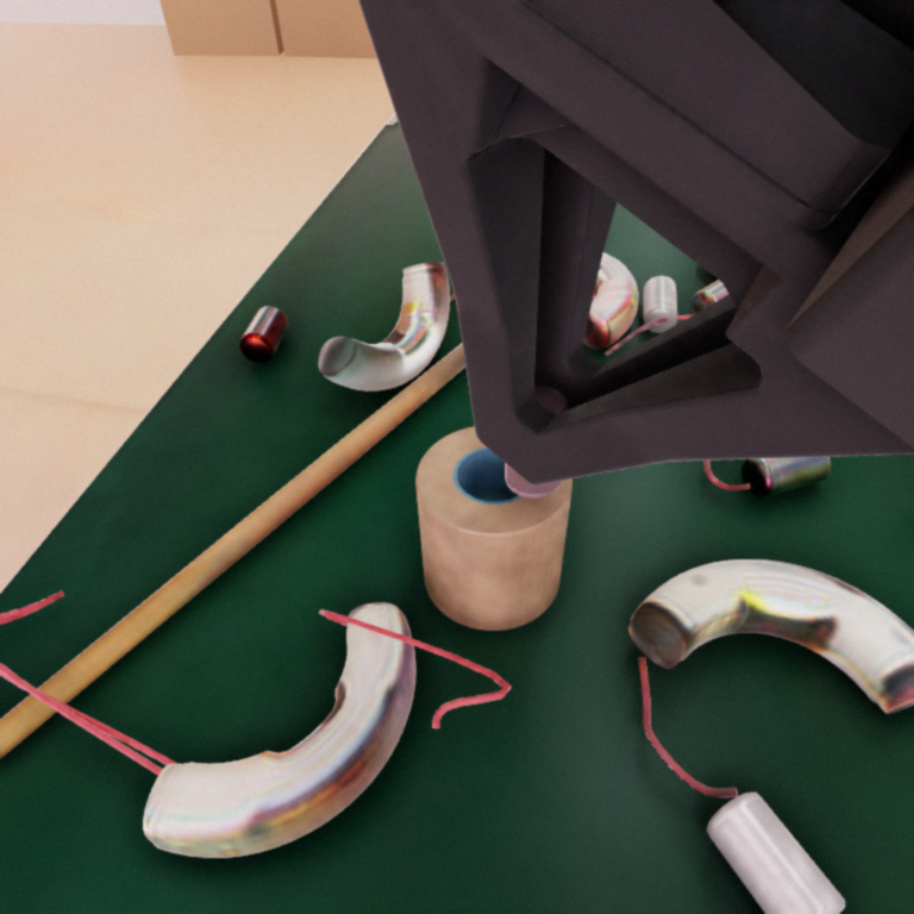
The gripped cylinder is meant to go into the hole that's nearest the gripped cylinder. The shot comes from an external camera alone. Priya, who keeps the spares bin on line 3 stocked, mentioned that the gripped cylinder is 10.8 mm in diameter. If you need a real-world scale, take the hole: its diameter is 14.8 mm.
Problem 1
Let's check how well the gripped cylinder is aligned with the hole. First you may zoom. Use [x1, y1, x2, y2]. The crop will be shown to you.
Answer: [350, 310, 650, 610]
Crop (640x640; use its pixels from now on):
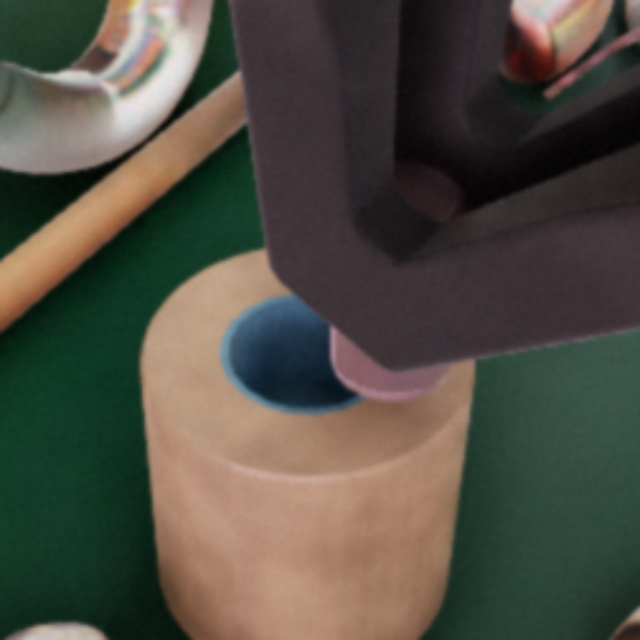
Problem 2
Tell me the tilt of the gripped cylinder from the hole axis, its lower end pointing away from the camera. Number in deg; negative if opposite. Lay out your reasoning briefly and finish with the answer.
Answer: Lower end at [391, 363]
10 mm back along its center line: [394, 279]
If it were straight, that would be at [397, 280]
The difference has a component of 1.0 px away from the camera
At about 7.82 px/mm, that's 1.0 / 7.82 = 0.1 mm
Its top leans asin(0.1 / 10) = 1° that way, so its lower end points towards the camera
So: -1
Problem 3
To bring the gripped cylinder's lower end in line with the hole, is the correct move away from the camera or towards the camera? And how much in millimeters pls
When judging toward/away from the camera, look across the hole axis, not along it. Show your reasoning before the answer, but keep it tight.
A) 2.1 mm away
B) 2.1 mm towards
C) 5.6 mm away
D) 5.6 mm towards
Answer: Lower end at [391, 363], hole at [306, 351]
Gap along the axis ≈ 4.4 mm
Pushed straight in, it lands at [388, 398]
Its miss has a component of 43.0 px towards the camera
Scale that way ≈ 7.63 px/mm
Offset = 43.0 / 7.63 = 5.6 mm
So: C
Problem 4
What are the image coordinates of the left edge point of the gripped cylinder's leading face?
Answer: [330, 362]
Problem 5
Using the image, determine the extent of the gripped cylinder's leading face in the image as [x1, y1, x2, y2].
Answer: [330, 323, 452, 407]
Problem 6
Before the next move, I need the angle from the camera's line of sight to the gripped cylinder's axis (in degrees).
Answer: 46°
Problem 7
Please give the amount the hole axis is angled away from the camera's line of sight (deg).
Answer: 46°
